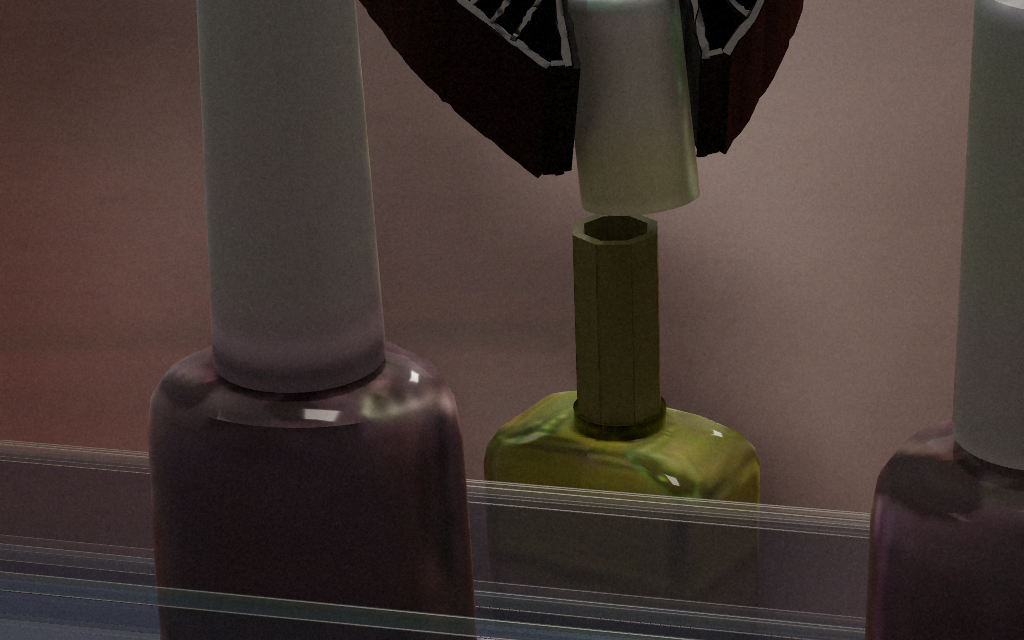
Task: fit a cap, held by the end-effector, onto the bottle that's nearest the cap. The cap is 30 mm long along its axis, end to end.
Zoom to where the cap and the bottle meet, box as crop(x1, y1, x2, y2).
crop(500, 0, 840, 340)
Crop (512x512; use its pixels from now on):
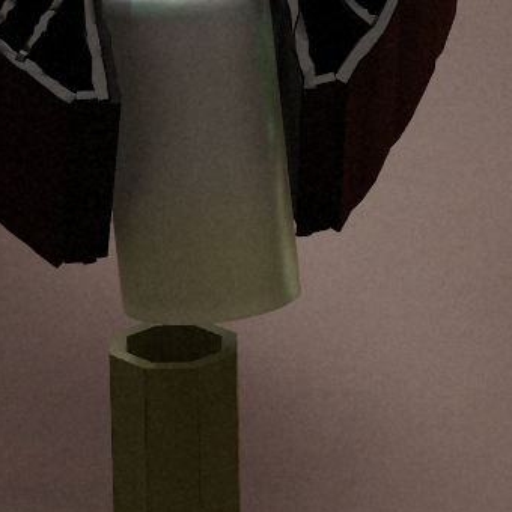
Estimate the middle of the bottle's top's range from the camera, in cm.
46.8 cm
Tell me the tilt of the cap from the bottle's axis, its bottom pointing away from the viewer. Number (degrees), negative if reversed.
-6
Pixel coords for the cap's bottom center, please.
(211, 298)
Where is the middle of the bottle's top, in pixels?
(174, 343)
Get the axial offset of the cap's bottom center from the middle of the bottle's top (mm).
4.2
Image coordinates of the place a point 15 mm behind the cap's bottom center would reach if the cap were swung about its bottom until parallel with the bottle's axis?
(208, 142)
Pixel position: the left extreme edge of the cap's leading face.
(122, 308)
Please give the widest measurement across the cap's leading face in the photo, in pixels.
178
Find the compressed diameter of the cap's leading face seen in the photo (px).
48
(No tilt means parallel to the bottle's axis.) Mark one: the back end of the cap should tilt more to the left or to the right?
right
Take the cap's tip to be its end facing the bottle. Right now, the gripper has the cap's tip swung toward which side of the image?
Right
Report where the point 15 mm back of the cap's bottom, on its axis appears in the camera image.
(194, 138)
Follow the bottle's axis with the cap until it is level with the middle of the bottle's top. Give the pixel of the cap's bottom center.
(212, 341)
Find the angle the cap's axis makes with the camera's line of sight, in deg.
74
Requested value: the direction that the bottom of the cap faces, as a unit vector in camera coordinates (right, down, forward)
[0.12, 0.95, 0.30]
